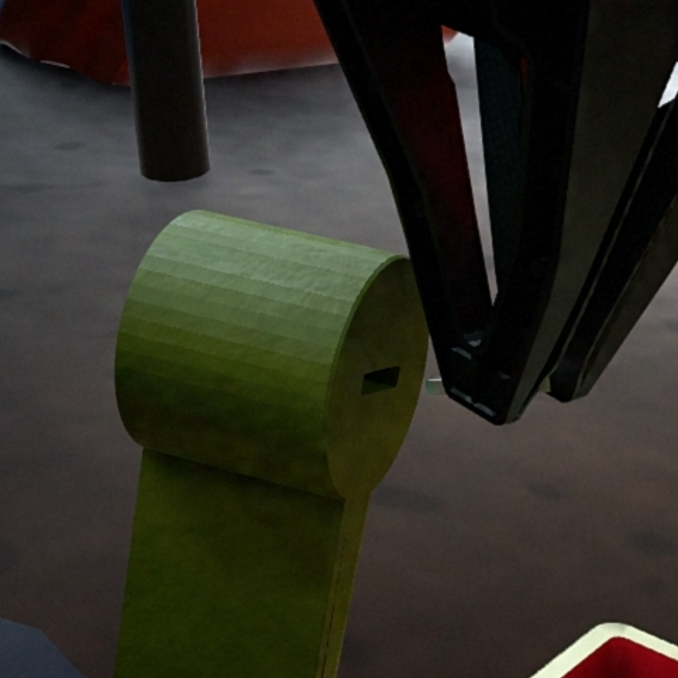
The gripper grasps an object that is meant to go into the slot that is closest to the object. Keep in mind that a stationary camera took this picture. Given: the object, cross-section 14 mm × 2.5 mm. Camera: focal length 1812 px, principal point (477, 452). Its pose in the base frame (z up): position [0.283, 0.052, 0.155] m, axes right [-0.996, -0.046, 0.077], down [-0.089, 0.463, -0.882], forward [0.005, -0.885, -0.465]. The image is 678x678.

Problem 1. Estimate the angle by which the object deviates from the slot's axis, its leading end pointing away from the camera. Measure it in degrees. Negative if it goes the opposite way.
-2
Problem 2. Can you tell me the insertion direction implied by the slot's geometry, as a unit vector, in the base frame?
[0.95, -0.33, 0.00]
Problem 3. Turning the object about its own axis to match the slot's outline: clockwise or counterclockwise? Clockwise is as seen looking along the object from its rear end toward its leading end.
clockwise
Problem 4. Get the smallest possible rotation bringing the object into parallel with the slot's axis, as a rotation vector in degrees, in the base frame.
[-4, -11, -9]
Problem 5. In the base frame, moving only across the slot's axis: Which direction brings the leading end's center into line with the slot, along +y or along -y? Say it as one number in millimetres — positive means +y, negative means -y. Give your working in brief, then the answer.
Move down in the image ≈ 1.0 mm, along [0.15, 0.44, -0.89]
Move farther from the camera ≈ -1.8 mm, along [-0.29, -0.84, -0.46]
y: 1.0 × 0.44 + -1.8 × -0.84 = 2.0 mm
=> +2.0
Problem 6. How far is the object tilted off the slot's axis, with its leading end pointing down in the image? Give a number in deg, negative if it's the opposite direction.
+14
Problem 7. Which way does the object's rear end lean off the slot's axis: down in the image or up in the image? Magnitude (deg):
up, 14°
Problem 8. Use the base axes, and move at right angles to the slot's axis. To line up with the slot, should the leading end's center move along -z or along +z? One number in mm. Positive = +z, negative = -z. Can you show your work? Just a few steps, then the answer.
Move down in the image ≈ 1.0 mm, along [0.15, 0.44, -0.89]
Move farther from the camera ≈ -1.8 mm, along [-0.29, -0.84, -0.46]
z: 1.0 × -0.89 + -1.8 × -0.46 = -0.1 mm
=> -0.1
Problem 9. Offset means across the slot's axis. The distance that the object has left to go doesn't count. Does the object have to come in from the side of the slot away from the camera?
Yes
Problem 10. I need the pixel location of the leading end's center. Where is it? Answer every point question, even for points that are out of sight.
(428, 385)
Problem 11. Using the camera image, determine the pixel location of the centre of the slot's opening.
(380, 380)
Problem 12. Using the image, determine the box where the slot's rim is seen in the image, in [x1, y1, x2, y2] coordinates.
[360, 364, 400, 396]
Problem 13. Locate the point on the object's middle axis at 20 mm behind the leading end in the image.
(552, 382)
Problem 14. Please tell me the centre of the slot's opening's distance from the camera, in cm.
28.5 cm
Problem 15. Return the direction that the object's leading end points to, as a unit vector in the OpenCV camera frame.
[-0.97, 0.01, 0.25]
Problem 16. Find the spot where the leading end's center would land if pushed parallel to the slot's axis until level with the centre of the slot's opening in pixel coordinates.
(386, 375)
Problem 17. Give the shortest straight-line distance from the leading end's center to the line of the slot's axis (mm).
2.0 mm
